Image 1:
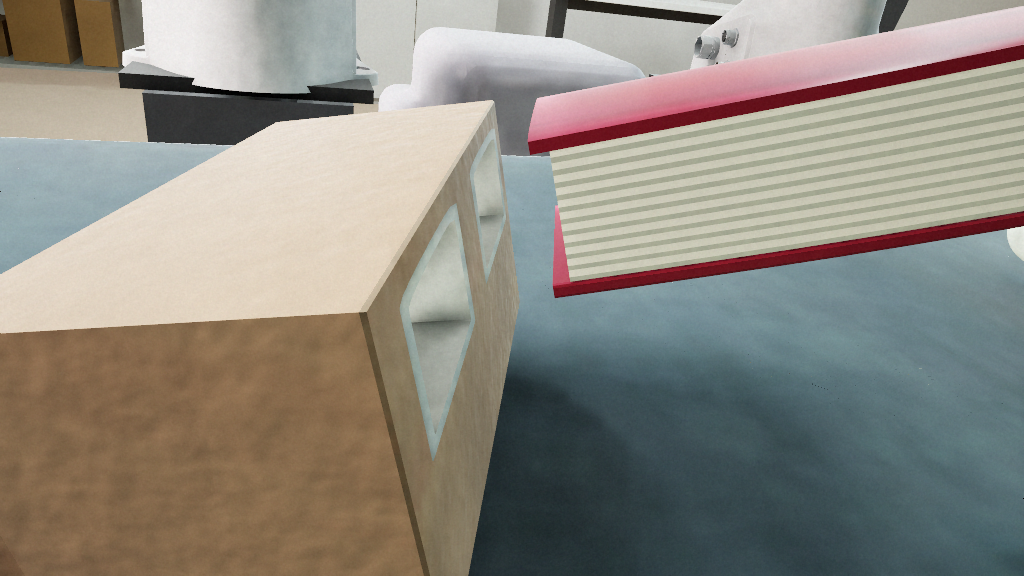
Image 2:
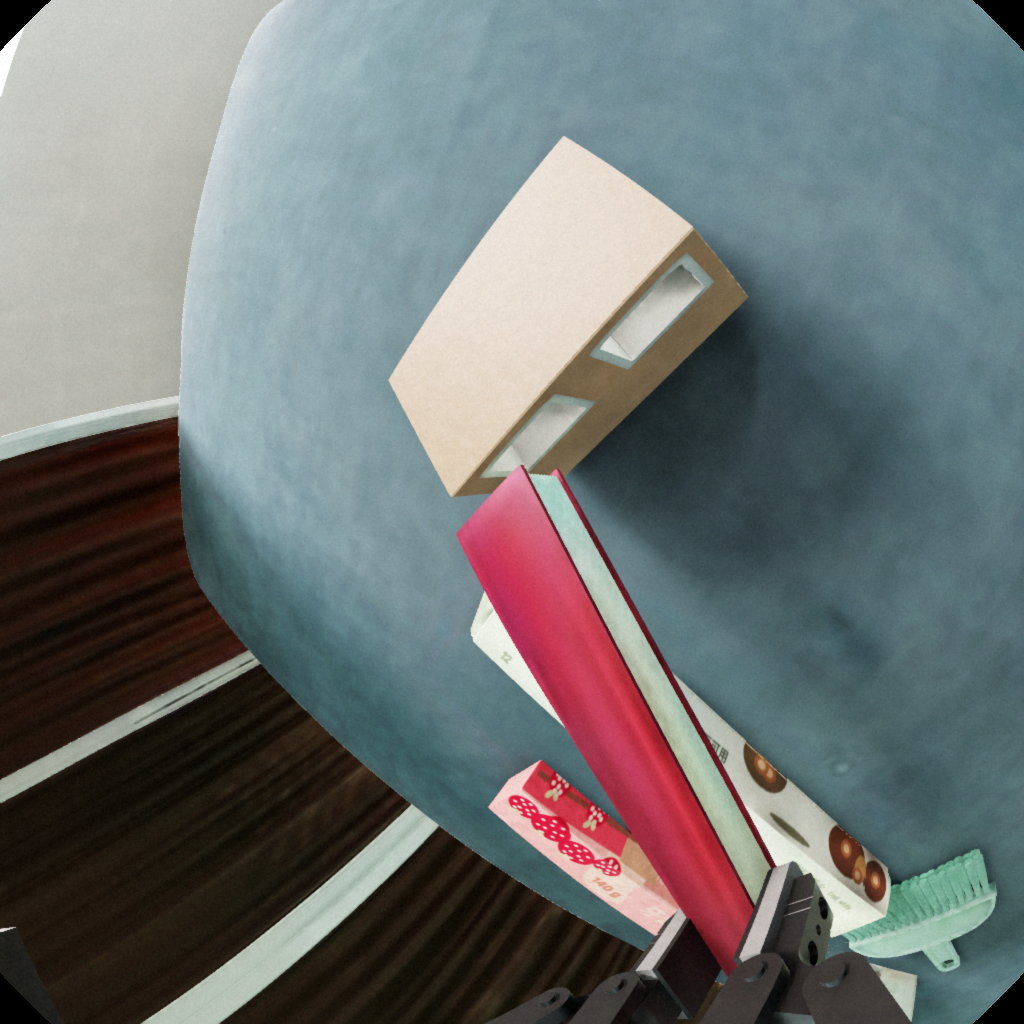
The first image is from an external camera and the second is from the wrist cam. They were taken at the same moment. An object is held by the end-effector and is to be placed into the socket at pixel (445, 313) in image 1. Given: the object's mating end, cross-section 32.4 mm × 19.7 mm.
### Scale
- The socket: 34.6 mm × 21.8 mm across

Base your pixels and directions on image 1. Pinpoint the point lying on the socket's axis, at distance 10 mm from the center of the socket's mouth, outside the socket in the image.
(506, 309)
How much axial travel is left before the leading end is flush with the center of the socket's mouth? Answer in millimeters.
18.6 mm
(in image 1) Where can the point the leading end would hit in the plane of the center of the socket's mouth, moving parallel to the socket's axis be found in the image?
(407, 195)
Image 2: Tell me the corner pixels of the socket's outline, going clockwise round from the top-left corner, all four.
(549, 401), (587, 407), (527, 470), (487, 471)
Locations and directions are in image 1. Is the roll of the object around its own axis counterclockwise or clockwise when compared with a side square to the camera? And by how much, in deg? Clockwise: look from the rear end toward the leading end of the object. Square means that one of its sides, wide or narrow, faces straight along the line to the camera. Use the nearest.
counterclockwise, 14°
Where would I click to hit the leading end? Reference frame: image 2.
(506, 501)
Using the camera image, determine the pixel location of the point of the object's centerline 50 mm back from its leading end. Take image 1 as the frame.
(945, 117)
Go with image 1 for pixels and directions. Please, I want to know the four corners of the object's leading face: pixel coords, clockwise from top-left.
(534, 95), (554, 216), (554, 299), (526, 136)
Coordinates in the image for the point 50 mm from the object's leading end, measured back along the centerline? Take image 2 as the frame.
(592, 647)
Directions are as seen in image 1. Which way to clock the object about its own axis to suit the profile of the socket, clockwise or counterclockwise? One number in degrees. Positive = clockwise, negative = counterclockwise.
-3
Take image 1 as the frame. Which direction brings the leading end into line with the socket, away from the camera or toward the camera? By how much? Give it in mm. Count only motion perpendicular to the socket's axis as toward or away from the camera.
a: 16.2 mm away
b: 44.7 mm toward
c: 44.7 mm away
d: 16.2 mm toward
a
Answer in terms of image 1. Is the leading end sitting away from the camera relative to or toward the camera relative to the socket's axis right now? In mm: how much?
toward, 16.2 mm
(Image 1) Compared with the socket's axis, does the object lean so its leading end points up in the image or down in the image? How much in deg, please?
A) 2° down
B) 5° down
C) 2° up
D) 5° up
B
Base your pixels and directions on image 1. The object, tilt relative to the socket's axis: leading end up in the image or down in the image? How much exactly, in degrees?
down, 5°
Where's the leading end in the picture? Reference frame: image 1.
(543, 184)
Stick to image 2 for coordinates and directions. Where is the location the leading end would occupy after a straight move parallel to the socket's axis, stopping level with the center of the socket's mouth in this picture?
(477, 454)
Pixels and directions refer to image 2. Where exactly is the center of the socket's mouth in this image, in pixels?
(537, 439)
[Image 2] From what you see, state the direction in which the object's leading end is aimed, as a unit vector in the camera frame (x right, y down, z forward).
[-0.47, -0.79, 0.40]
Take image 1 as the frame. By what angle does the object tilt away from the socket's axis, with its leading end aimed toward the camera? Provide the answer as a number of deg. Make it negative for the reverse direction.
1
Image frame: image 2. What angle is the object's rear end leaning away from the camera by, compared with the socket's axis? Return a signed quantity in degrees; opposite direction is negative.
-5
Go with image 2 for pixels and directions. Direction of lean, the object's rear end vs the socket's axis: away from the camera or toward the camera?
toward
